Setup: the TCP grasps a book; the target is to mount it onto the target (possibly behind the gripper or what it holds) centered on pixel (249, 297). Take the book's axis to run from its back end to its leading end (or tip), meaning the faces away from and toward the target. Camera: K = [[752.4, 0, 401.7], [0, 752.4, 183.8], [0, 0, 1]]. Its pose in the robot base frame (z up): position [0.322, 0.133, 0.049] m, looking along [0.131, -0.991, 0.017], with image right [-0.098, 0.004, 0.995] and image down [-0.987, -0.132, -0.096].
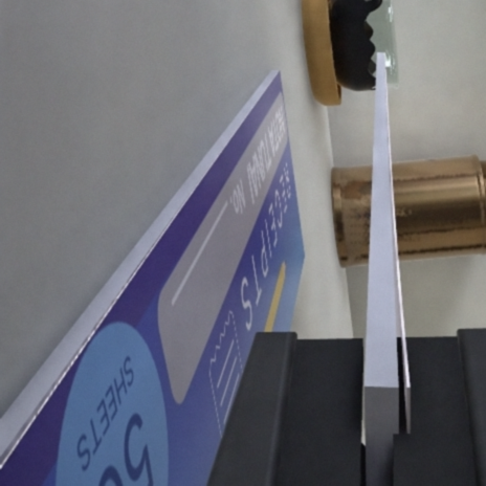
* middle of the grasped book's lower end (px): (376, 265)
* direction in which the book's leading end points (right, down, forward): [-1.00, 0.01, -0.03]
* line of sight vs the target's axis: 78.9°
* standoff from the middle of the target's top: 38.9 mm
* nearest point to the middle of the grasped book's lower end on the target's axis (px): (379, 284)
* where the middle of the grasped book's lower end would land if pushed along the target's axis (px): (244, 278)
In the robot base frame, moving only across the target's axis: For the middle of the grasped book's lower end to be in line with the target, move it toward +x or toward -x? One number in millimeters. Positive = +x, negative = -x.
-5.5
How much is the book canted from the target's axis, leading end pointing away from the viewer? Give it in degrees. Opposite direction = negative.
-1.1
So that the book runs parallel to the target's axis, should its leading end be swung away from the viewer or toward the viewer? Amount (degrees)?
away, 1.1°
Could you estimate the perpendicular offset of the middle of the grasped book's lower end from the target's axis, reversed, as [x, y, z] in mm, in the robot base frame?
[-5.5, -5.9, 0.0]
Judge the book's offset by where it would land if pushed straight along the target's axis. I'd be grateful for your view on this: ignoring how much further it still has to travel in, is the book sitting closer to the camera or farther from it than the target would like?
closer
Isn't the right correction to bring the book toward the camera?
No
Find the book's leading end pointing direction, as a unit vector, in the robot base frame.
[0.08, 0.02, -1.00]
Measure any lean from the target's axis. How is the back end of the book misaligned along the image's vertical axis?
Tilted down
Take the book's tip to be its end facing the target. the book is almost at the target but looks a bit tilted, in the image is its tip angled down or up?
its tip is angled up.
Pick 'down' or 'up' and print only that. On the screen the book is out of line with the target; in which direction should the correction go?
down
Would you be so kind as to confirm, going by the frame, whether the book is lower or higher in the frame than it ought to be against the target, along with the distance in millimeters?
Higher, 5.6 mm
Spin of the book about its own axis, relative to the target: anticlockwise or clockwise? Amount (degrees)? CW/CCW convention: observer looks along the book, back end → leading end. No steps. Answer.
clockwise, 1.1°
